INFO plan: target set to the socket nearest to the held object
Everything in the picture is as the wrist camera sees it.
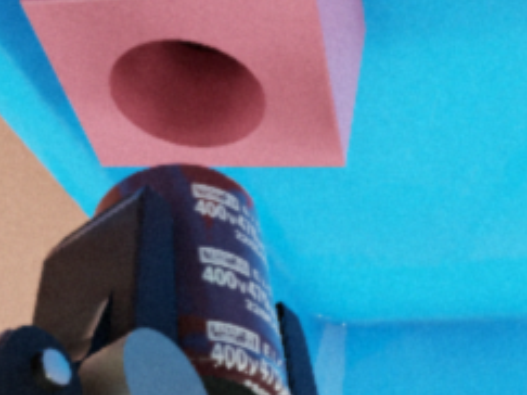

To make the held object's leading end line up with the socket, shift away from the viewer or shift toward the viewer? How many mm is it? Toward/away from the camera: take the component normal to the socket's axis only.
away, 1.0 mm
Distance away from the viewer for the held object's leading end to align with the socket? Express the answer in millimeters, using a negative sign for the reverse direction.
1.0
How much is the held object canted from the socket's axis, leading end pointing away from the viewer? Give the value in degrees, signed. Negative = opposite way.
18.3
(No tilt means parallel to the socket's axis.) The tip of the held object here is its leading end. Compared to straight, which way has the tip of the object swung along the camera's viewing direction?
Away from the camera
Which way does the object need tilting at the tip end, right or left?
Right
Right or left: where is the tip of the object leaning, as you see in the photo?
left
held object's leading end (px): (174, 227)
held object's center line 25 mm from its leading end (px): (182, 325)
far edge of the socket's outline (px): (175, 144)
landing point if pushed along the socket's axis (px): (205, 98)
